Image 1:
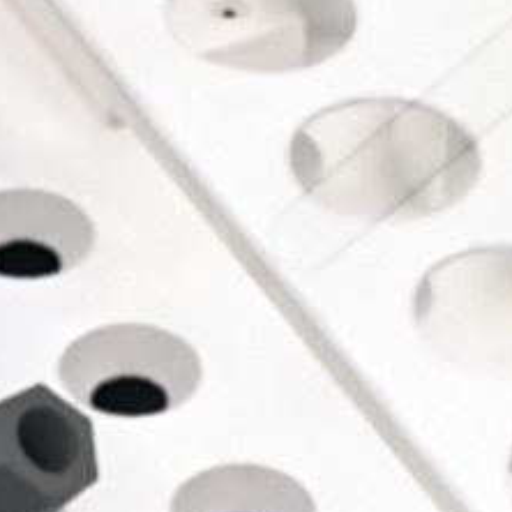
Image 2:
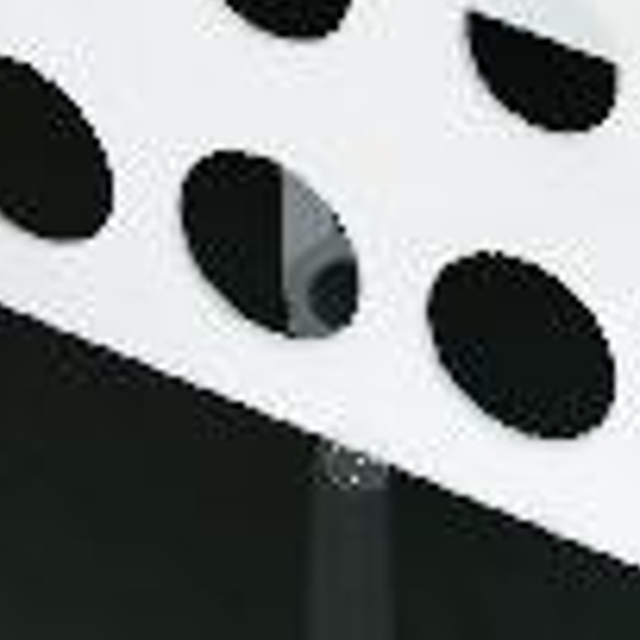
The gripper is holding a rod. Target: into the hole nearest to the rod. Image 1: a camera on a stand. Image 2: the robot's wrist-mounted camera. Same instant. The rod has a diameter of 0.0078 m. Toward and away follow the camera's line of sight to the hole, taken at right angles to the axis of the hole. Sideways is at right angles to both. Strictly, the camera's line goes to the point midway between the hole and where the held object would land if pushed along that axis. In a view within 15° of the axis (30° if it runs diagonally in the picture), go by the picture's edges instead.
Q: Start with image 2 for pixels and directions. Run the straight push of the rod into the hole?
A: Yes. It's lined up and straight, so guide it straight in.
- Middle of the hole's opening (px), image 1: (48, 440)
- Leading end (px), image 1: (290, 250)
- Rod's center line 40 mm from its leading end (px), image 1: (484, 89)
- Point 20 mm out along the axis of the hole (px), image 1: (140, 369)
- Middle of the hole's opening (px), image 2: (345, 296)
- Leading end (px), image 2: (351, 453)
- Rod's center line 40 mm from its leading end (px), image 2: (350, 617)
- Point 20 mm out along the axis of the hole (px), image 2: (349, 353)
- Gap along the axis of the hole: 51.1 mm
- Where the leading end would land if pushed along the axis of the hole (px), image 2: (341, 294)
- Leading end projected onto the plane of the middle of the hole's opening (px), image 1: (47, 436)
